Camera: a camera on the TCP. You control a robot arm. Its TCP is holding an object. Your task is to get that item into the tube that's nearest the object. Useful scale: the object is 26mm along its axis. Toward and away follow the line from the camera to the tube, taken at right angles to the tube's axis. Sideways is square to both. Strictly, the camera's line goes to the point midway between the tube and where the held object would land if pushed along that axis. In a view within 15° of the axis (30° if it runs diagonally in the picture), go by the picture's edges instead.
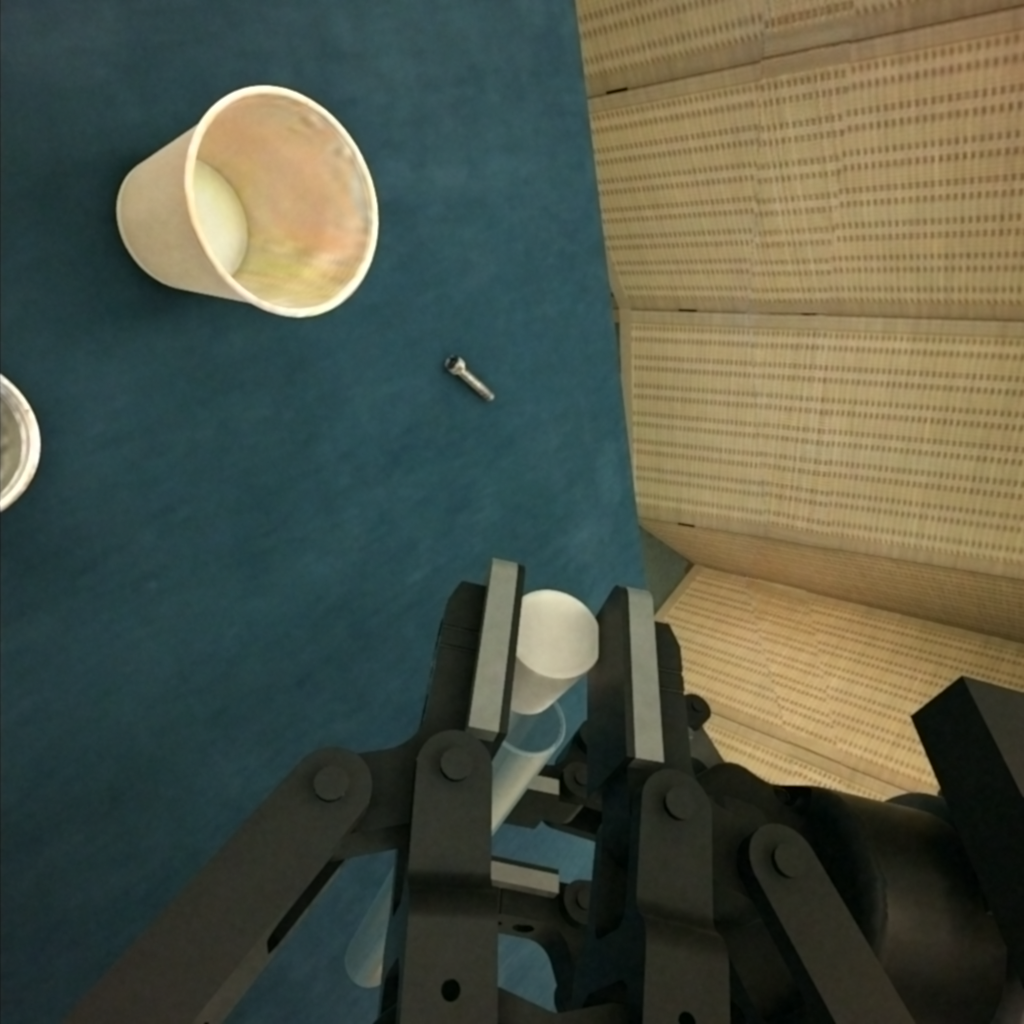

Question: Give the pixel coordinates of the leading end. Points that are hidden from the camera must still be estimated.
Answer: (524, 684)
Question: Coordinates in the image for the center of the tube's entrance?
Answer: (526, 716)
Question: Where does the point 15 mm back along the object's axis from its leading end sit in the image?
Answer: (540, 655)
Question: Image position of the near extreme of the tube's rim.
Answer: (510, 743)
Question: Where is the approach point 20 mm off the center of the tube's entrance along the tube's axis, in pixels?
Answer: (555, 670)
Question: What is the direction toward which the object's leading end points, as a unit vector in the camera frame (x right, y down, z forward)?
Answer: [-0.23, 0.60, 0.77]
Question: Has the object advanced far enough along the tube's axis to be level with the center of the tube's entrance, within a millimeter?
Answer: No
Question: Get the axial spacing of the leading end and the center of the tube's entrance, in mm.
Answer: 13
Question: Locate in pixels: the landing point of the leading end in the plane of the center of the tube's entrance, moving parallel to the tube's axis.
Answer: (506, 713)
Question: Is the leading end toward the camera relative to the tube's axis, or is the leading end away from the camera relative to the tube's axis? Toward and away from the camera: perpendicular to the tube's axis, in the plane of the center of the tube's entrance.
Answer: Toward
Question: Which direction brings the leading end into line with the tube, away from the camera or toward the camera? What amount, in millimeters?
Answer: 3 mm away
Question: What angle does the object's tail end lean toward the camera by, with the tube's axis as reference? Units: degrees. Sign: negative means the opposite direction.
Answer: 11
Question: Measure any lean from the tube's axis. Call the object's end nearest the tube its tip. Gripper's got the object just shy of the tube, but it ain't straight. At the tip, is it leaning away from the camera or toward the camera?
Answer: Away
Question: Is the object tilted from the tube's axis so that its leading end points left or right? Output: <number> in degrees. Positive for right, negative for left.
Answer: 0
